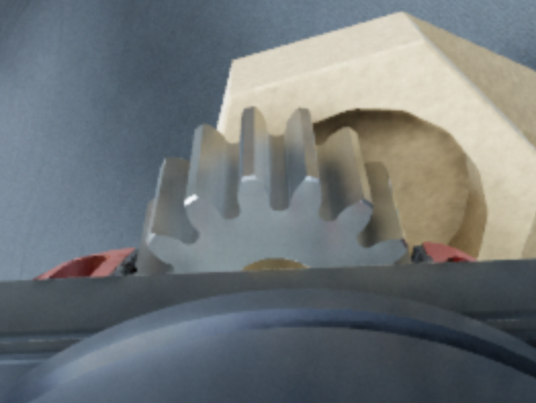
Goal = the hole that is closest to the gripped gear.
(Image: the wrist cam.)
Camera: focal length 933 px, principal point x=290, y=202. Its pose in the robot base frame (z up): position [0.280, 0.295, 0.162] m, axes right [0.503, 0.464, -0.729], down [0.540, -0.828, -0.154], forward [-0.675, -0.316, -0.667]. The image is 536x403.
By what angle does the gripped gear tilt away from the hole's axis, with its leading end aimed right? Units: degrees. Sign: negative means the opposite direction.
1

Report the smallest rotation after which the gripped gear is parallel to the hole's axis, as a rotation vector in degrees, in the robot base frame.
[-3, -3, 5]

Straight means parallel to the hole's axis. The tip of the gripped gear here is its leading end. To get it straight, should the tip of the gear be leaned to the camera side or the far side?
Lean it 7° to the far side.

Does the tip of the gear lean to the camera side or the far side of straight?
It leans to the camera side, by 7°.

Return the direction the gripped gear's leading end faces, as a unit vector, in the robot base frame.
[-0.87, 0.10, -0.49]

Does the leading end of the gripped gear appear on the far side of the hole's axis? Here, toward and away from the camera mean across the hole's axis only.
No

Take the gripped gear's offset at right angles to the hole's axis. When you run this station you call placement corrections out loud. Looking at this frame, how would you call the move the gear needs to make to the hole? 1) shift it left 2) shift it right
2

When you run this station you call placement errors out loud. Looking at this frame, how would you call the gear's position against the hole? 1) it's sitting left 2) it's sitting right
1

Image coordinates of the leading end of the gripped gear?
x=272, y=218

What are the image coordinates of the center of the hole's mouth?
x=368, y=222

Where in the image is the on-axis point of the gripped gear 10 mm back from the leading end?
x=273, y=249

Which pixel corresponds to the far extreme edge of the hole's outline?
x=384, y=325

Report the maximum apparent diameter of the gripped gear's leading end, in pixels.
246

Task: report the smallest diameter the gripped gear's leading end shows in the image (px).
213

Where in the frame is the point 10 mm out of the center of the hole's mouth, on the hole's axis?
x=375, y=245

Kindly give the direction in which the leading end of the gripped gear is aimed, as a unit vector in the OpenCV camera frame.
[-0.03, -0.48, 0.88]

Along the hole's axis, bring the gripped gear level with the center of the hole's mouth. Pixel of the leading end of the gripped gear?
x=272, y=201

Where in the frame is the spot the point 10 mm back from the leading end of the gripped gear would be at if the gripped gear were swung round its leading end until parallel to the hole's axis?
x=273, y=242
